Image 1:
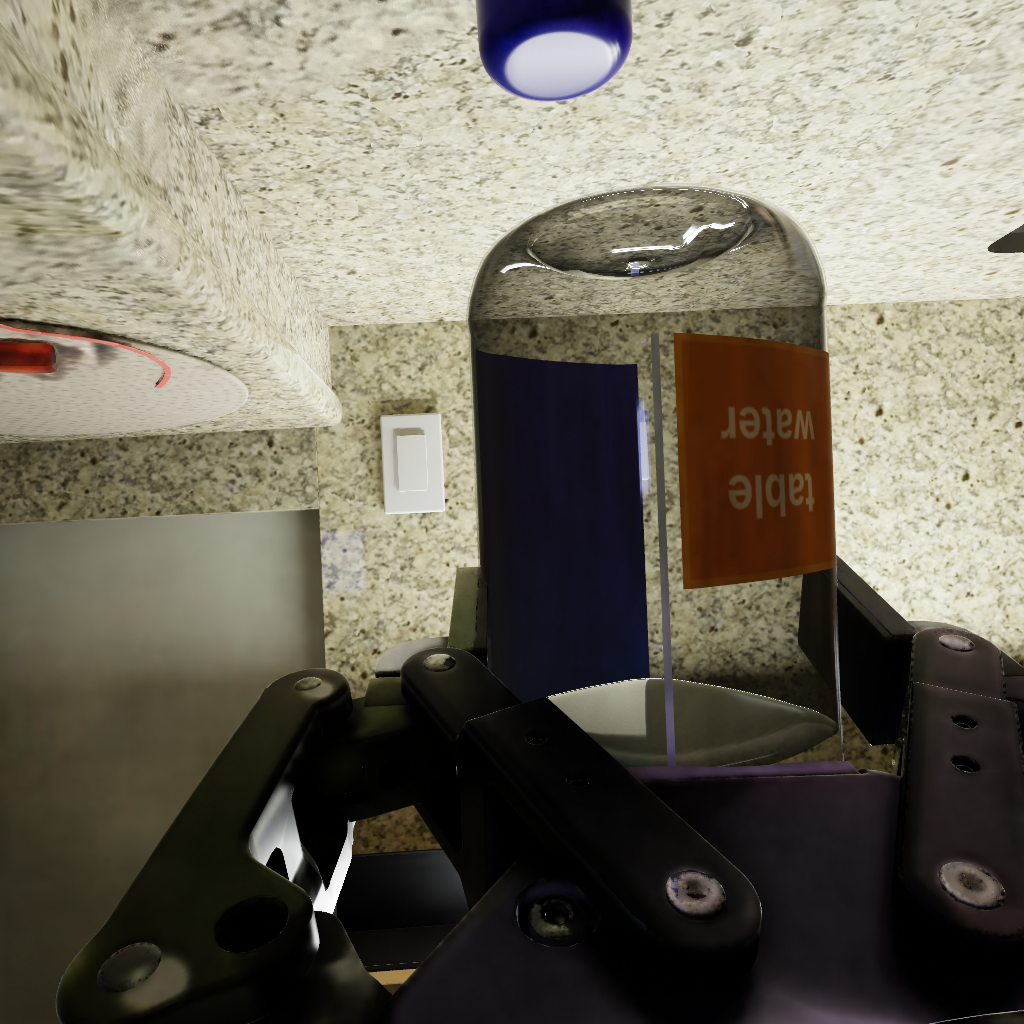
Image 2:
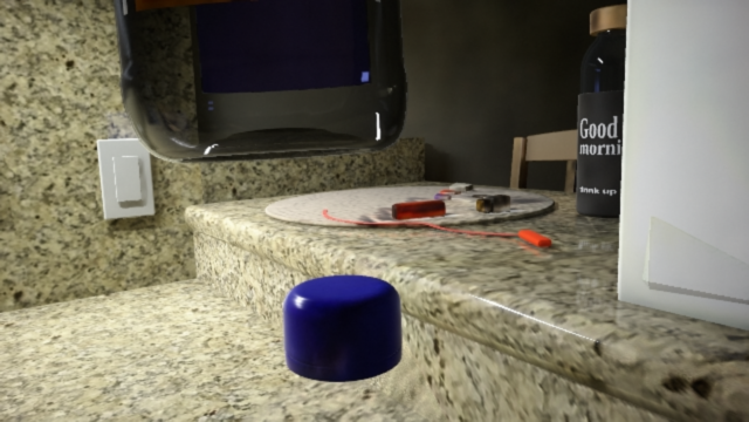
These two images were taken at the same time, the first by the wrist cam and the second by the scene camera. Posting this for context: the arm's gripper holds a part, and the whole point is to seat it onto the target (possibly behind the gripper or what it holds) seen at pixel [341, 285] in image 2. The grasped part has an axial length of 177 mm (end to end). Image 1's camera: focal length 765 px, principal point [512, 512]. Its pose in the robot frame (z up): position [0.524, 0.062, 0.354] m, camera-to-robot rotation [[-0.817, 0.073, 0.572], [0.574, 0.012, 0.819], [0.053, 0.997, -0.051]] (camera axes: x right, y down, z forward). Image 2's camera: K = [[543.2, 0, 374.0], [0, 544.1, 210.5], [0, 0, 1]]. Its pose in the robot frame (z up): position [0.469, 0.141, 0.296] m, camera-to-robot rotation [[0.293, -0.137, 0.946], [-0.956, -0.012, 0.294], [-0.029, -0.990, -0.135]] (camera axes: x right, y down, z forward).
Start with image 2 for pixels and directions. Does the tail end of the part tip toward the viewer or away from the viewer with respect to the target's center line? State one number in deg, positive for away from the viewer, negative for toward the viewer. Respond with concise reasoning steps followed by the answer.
Leading end at [281, 156]
20 mm back along its center line: [275, 71]
If it were straight, that would be at [276, 70]
The difference has a component of 0.8 px away from the viewer
At about 0.58 px/mm, that's 0.8 / 0.58 = 1.4 mm
Its tail end leans asin(1.4 / 20) = 4° that way, so its leading end points toward the viewer
Final answer: 4

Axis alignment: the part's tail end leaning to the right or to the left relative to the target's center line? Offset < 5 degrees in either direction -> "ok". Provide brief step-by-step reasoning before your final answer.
Leading end at [281, 156]
20 mm back along its center line: [275, 71]
If it were straight, that would be at [276, 70]
The difference has a component of 2.2 px to the left
At about 4.31 px/mm, that's 2.2 / 4.31 = 0.5 mm
Its tail end leans asin(0.5 / 20) = 1° that way, so its leading end points to the right
Final answer: ok

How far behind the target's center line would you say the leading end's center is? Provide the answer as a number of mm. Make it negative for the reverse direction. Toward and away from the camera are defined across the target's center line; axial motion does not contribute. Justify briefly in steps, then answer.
Image 2: leading end at [281, 156], target at [341, 285]
Image 1: leading end at [637, 234], target at [556, 67]
Let g be the gap along the axis, d the offset away from image 2's camera, and s the offset to the right in image 2
s ≈ -13.4 mm
In image 2 it looks 31.0 mm out along the axis: 0.96 g + 0.26 d + 0.01 s = 31.0
In image 1 it looks 14.2 mm across the axis (right is positive): -0.59 d - 0.8 s = 14.2
Solving: g = 34.0 mm, d = -5.9 mm
Final answer: -5.9
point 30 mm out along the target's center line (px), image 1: [565, 214]
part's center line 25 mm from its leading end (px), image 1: [642, 359]
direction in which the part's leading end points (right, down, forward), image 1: [-0.04, -1.00, -0.02]
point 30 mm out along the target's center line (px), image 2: [336, 169]
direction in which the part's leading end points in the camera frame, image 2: [0.06, 1.00, 0.07]
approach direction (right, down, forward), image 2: [0.03, 0.99, 0.13]
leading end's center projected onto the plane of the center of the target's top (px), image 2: [288, 294]
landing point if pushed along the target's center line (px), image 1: [627, 70]
